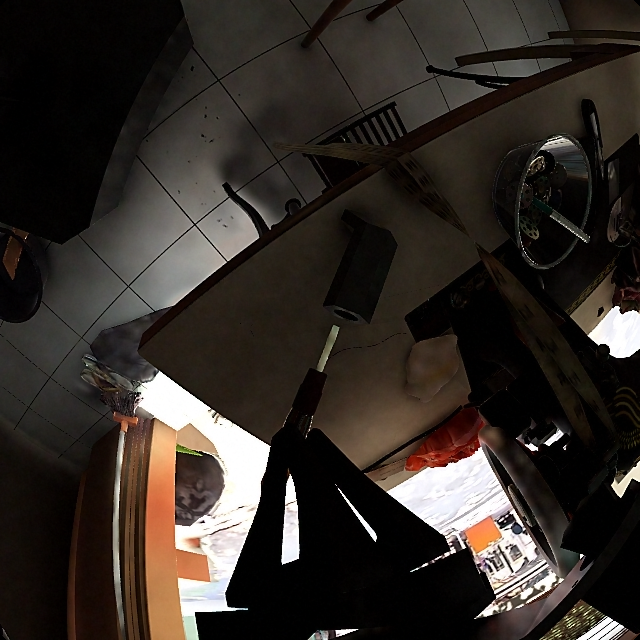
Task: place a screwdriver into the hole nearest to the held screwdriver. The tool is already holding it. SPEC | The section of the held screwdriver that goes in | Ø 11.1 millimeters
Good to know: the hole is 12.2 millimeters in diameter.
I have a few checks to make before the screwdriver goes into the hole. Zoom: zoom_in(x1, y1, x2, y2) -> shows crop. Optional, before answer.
zoom_in(260, 270, 400, 410)
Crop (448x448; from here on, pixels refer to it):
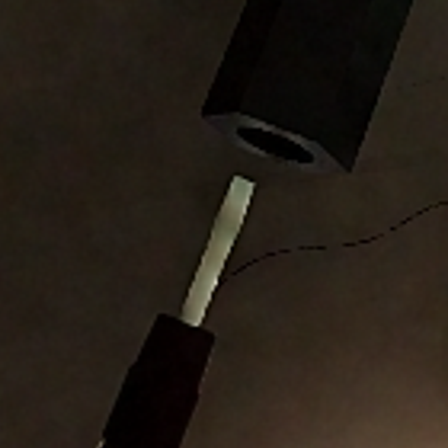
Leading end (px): x=245, y=179
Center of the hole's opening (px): x=274, y=144
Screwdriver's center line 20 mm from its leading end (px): x=193, y=309
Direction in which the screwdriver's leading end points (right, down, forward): [0.37, -0.92, 0.12]
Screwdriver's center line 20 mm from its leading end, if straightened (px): x=193, y=309
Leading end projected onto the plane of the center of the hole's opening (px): x=260, y=142
